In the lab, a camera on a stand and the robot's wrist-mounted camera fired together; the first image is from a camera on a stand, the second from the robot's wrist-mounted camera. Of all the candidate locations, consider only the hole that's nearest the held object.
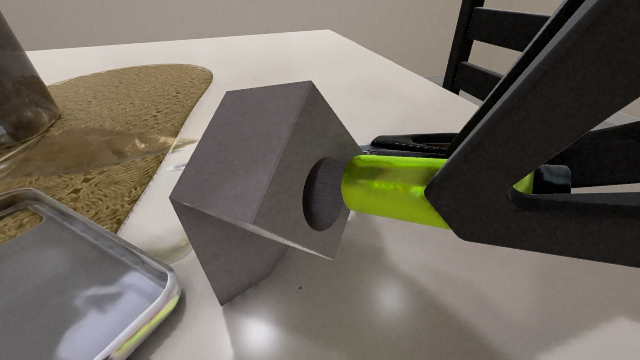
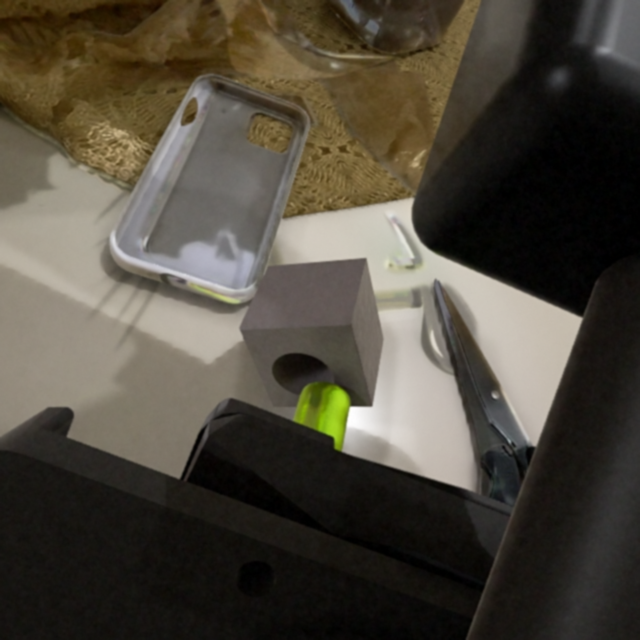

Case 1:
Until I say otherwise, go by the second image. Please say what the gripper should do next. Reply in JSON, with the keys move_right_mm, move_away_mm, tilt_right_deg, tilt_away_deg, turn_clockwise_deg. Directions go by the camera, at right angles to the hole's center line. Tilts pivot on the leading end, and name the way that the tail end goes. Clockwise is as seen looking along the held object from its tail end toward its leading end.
{"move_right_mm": -9.8, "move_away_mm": -3.6, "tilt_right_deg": 0, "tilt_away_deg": 1, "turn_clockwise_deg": 0}
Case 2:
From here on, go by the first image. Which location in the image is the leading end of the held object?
[354, 182]
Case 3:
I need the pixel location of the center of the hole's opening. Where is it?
[326, 194]
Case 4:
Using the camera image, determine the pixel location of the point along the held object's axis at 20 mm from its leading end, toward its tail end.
[420, 190]
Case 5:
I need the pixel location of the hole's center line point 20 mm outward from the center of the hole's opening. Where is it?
[393, 205]
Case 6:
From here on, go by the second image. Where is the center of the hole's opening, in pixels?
[302, 375]
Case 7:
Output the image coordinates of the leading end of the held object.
[326, 396]
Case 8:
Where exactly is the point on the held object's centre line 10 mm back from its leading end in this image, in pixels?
[320, 419]
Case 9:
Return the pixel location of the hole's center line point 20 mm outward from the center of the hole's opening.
[288, 422]
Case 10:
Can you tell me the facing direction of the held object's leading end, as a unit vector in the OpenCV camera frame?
[0.19, -0.65, 0.74]
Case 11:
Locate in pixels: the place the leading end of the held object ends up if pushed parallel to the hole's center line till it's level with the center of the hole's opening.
[328, 389]
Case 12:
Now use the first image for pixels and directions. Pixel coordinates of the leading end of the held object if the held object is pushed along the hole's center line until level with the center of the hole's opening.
[345, 181]
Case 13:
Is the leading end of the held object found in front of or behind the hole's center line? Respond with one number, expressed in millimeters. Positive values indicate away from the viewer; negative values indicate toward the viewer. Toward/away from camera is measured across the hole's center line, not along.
9.4
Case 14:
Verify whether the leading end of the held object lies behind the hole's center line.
Yes
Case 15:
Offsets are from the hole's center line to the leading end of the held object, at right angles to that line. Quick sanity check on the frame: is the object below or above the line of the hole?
Above
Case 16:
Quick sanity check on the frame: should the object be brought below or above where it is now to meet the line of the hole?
Below
